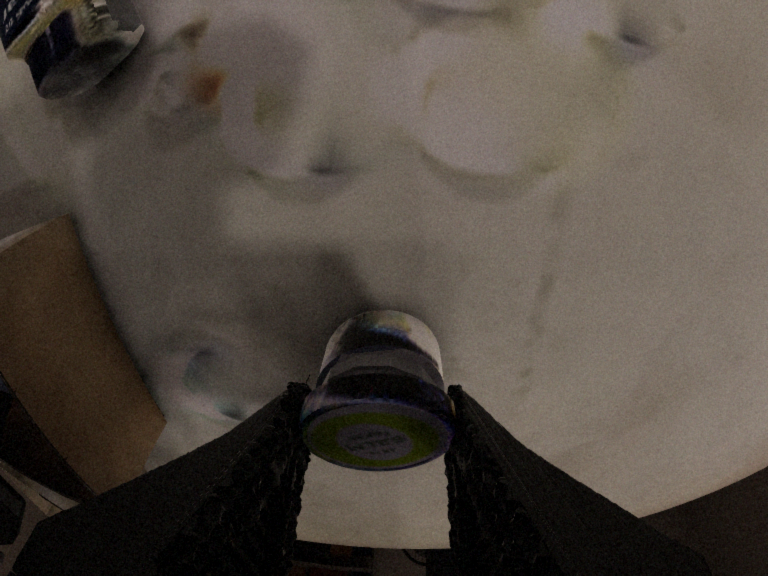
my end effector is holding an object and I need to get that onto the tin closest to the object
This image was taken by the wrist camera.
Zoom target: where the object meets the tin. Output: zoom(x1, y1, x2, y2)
zoom(260, 260, 520, 520)
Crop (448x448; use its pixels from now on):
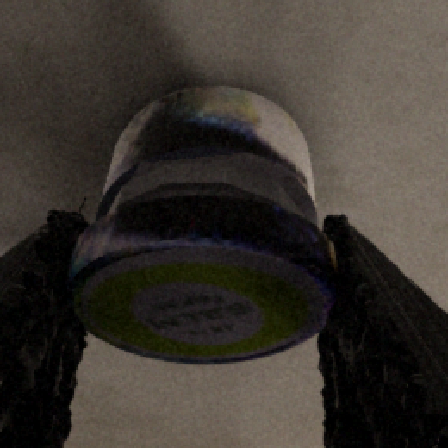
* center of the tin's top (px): [203, 258]
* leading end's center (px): [201, 275]
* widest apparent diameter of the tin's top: 206 px
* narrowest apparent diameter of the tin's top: 134 px
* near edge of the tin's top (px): [209, 181]
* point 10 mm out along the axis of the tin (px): [200, 304]
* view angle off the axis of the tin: 49.0°
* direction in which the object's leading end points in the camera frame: [0.02, -0.62, 0.79]
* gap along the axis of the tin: 8.7 mm
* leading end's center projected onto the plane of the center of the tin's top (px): [204, 234]

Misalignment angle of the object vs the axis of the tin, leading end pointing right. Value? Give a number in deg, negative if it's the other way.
-1.4

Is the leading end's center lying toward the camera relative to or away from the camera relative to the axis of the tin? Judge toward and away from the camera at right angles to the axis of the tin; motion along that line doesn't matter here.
toward

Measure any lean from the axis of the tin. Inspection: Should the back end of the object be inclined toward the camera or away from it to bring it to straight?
The back end should be inclined 8.5° toward the camera.

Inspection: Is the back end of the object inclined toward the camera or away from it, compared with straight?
The back end is inclined 8.5° away from the camera.
